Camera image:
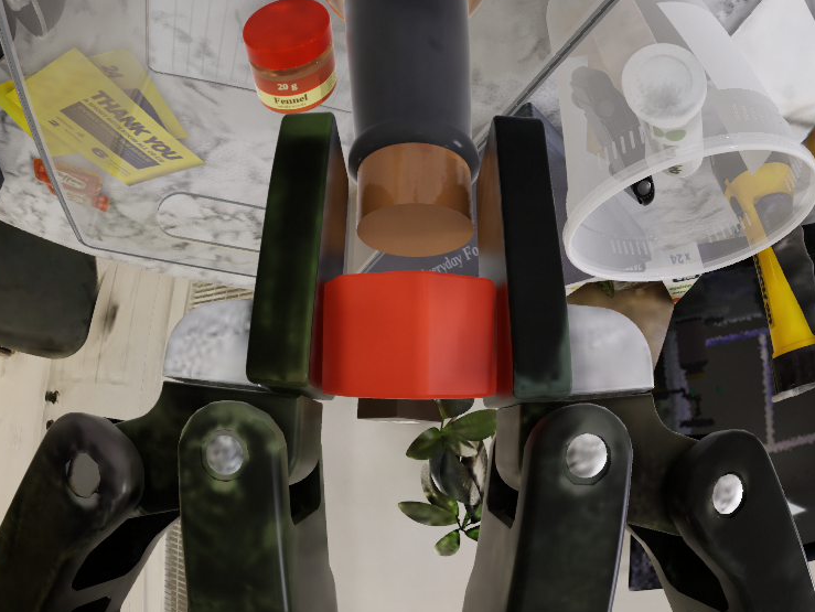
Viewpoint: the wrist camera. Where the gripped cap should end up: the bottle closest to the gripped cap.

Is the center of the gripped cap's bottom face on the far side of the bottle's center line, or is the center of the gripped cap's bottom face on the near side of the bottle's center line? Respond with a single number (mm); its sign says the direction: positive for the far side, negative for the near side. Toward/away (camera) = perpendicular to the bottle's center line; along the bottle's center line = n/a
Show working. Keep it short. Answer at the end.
Leading end at [409, 290], bottle at [415, 232]
Gap along the axis ≈ 15.2 mm
Pushed straight on, it lands at [409, 192]
Its miss has a component of 40.1 px to the near side
Scale that way ≈ 3.05 px/mm
Offset = 40.1 / 3.05 = 13.1 mm
Answer: -13.1
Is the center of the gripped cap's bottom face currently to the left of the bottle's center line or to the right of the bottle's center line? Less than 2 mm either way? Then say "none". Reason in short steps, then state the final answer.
Leading end at [409, 290], bottle at [415, 232]
Gap along the axis ≈ 15.2 mm
Pushed straight on, it lands at [409, 192]
Its miss has a component of 5.3 px left
Scale that way ≈ 6.28 px/mm
Offset = 5.3 / 6.28 = 0.8 mm
Answer: none
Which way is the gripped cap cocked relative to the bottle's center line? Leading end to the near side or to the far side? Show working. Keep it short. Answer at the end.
If it were straight, the gripped cap would be seen about 70° from end-on
It's seen about 80° from end-on
Its rear end leans 80 - 70 = 10° to the far side, so its leading end points to the near side
Answer: near side
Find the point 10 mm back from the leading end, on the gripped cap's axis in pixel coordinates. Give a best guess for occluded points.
[408, 365]
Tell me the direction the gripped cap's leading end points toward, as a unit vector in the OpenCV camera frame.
[0.02, -0.96, 0.27]
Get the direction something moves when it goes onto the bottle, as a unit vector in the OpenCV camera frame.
[0.03, -0.90, 0.43]
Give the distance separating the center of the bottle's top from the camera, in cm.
8.3 cm
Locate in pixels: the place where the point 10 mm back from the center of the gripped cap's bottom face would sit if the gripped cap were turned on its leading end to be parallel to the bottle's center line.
[409, 363]
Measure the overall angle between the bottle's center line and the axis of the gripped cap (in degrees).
10 degrees
